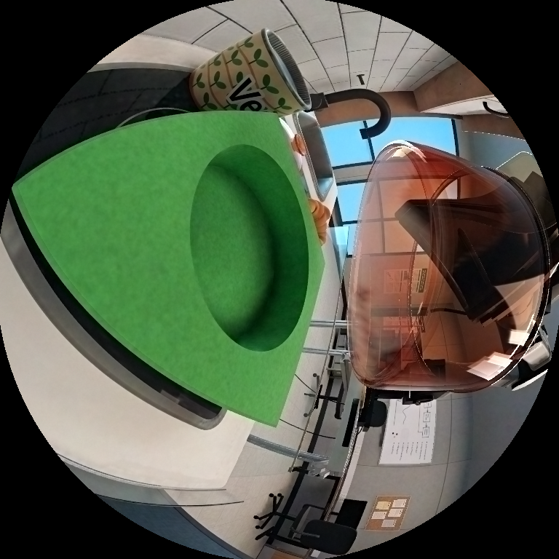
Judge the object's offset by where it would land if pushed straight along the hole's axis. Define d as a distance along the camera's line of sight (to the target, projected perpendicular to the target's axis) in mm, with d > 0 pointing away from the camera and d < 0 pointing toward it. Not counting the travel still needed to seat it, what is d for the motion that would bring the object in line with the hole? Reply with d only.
2

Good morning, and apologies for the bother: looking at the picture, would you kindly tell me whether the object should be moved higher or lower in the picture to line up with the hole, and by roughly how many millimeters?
Higher, by 9 mm

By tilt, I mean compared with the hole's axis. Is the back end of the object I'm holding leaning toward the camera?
No.

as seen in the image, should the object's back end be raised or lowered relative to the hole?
it should be raised.

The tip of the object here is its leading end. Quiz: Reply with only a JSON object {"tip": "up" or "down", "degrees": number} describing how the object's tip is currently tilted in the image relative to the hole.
{"tip": "up", "degrees": 11}

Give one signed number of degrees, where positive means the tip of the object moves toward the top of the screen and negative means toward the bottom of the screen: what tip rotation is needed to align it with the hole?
-11
